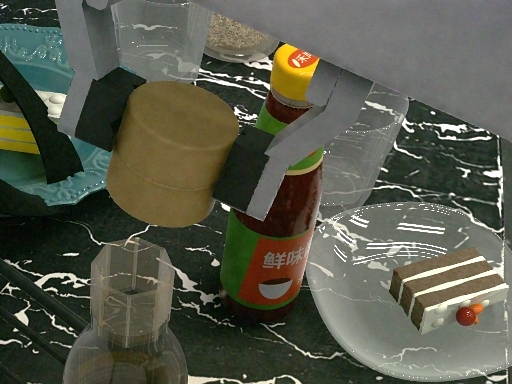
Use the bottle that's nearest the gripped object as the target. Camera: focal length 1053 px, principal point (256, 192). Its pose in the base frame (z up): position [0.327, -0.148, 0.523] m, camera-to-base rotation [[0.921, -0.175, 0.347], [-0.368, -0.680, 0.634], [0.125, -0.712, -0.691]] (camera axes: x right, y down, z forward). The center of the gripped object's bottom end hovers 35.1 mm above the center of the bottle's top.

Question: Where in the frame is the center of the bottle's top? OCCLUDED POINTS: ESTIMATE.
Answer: (133, 267)
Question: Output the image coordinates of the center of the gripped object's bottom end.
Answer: (160, 190)
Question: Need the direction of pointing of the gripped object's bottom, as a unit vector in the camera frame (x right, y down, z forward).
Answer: [-0.29, 0.75, 0.59]
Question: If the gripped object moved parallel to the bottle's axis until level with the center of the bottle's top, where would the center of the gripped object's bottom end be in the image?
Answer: (152, 277)
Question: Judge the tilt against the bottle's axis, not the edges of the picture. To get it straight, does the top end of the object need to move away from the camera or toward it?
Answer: Toward
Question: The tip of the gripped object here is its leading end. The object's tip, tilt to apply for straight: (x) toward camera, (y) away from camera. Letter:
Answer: y
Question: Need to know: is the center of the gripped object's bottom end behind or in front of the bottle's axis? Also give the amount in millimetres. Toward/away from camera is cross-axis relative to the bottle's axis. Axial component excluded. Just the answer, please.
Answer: In front, 3.5 mm
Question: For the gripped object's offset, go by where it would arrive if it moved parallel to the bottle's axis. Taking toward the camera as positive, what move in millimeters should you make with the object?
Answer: -3.5 mm
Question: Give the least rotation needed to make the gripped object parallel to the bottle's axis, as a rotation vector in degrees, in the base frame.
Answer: [1, -11, 0]
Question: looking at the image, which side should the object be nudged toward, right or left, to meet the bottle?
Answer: left
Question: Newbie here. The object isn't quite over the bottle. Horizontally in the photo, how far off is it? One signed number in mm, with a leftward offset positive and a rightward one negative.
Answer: -5.7 mm
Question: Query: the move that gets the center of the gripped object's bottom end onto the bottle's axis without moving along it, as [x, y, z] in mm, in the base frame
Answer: [-4.1, 5.3, 0.0]
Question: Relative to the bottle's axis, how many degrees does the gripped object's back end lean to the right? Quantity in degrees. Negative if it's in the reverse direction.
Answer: +10
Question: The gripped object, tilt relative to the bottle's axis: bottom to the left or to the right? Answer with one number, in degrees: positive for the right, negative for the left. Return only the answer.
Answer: -10
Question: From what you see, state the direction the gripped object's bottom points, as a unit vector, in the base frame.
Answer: [-0.20, -0.02, -0.98]
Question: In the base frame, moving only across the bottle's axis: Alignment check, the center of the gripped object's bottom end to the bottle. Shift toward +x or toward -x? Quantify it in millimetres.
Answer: -x, 4.1 mm
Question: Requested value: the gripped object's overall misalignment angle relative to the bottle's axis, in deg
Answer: 11°
